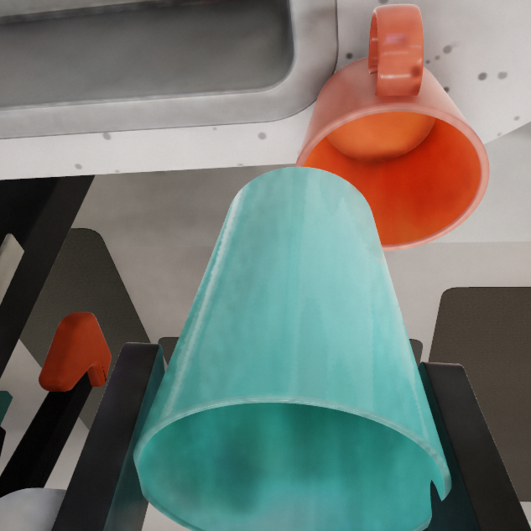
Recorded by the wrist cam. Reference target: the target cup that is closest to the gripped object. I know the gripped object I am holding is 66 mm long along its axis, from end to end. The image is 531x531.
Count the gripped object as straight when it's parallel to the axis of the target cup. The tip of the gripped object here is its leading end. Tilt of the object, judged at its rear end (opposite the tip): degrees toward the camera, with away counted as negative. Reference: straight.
7°
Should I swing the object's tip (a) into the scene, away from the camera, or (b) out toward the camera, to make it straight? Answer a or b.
b
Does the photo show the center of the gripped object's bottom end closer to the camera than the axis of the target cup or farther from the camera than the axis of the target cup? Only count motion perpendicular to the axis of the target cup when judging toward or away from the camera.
Closer
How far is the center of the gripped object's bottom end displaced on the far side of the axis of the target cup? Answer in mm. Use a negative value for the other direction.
-14.0
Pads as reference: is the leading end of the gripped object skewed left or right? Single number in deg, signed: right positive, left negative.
2
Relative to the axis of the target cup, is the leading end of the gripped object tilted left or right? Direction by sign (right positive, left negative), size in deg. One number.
-1
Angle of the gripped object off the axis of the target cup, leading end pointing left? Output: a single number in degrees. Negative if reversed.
1
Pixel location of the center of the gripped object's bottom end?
(299, 226)
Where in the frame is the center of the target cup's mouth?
(388, 187)
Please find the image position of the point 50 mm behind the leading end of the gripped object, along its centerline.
(292, 401)
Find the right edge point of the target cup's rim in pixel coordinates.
(481, 182)
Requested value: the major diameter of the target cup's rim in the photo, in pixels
183 px
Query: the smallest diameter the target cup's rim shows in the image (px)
134 px
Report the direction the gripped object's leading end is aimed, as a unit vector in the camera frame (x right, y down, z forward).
[0.08, -0.60, 0.80]
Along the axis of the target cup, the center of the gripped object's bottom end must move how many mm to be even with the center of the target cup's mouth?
28.7 mm
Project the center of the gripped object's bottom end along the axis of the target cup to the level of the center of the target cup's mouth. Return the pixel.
(302, 156)
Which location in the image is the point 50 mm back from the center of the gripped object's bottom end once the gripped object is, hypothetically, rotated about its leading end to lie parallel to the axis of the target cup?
(291, 418)
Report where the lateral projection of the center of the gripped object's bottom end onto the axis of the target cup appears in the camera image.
(397, 259)
